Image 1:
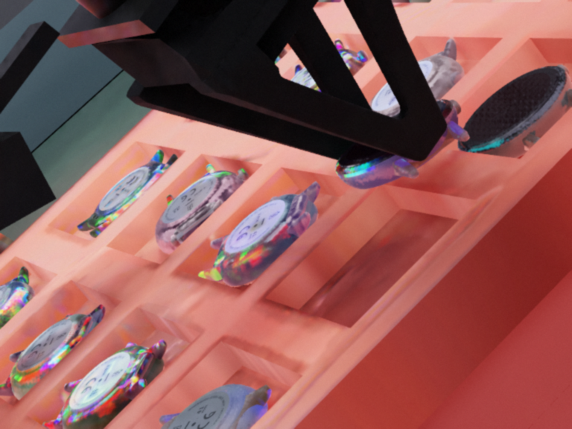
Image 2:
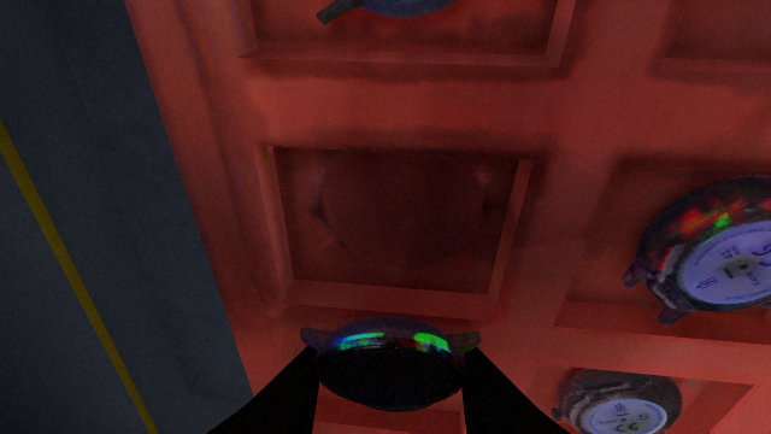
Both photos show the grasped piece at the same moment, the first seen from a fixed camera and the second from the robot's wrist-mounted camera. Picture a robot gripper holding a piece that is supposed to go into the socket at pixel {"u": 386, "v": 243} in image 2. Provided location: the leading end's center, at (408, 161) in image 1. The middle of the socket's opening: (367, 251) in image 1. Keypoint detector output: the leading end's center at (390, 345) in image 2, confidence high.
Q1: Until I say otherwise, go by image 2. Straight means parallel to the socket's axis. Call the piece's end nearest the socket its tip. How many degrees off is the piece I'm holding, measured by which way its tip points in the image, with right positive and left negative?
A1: -4°

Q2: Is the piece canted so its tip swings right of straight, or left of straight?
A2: Left

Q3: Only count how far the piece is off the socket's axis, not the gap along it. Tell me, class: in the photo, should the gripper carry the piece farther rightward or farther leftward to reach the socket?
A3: It should carry it farther leftward.

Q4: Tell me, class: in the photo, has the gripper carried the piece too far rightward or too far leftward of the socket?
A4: It has carried it too far rightward.

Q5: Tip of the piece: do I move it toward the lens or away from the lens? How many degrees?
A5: Away from the lens, 9°

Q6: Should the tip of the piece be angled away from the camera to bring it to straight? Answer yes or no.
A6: yes

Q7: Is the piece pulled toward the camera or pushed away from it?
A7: pushed

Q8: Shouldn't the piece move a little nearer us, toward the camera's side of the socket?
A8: Yes
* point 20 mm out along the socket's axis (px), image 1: (329, 205)
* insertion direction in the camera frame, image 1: [0.61, 0.72, 0.33]
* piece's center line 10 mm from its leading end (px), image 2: (389, 378)
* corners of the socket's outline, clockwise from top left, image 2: (250, 143), (534, 159), (493, 322), (282, 302)
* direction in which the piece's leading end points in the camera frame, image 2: [0.05, -0.69, 0.73]
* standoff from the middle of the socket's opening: 11 mm
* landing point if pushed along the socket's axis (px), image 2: (394, 317)
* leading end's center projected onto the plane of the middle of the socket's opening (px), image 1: (428, 186)

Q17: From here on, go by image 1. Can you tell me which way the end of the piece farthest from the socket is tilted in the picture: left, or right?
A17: Right

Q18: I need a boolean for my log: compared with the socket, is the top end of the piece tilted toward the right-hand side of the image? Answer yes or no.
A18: yes
